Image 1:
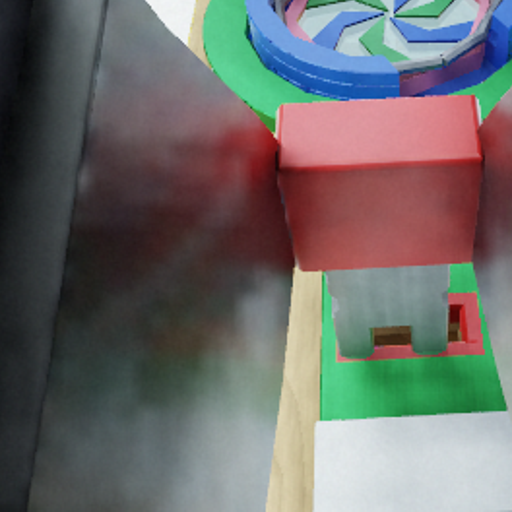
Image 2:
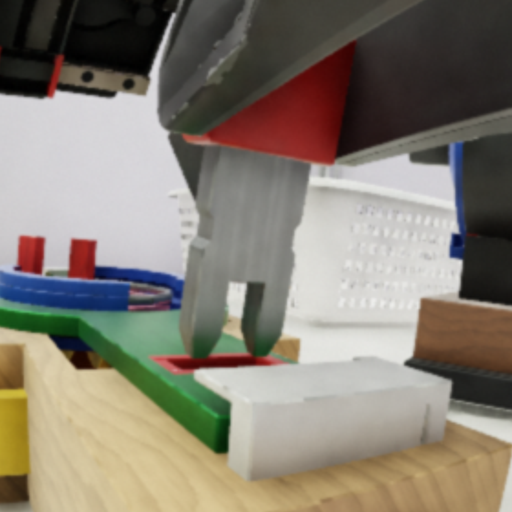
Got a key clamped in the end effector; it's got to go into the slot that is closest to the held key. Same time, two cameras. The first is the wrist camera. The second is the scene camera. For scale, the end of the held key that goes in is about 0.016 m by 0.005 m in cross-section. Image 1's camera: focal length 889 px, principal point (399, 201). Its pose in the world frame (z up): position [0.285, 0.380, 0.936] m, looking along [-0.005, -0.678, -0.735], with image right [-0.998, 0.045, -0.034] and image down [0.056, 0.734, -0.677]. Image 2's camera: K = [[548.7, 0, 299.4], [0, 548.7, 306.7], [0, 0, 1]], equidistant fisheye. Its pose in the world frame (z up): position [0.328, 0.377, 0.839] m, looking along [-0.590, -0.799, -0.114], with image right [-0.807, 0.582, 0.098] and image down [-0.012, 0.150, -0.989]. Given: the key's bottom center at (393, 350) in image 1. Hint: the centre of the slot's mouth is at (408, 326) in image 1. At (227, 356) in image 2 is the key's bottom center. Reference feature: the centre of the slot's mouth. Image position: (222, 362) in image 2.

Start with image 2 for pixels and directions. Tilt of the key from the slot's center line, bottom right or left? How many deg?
left, 4 deg
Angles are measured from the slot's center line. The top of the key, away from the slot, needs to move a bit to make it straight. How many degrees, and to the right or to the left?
4° to the left
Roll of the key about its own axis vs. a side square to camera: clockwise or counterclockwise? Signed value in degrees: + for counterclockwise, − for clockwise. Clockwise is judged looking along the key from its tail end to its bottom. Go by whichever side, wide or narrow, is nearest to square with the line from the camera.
30
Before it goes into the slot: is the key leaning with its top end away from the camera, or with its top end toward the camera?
toward
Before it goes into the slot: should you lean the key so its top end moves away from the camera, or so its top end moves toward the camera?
away
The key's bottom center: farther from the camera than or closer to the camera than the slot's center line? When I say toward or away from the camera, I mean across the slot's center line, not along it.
closer
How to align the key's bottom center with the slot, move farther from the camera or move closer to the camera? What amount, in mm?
farther, 6.5 mm
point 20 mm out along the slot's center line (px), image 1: (404, 245)
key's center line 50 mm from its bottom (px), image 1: (379, 141)
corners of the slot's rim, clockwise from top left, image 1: (353, 312), (461, 306), (465, 340), (353, 346)
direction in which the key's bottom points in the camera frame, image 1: [0.02, 0.58, 0.81]
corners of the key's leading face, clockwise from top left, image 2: (181, 353), (261, 351), (271, 358), (190, 361)
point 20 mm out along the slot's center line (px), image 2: (232, 243)
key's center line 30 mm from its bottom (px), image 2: (258, 162)
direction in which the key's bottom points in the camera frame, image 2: [-0.17, 0.96, 0.21]
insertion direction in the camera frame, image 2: [-0.10, 0.99, 0.11]
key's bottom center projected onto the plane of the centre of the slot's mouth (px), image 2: (226, 371)
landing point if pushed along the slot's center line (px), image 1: (393, 359)
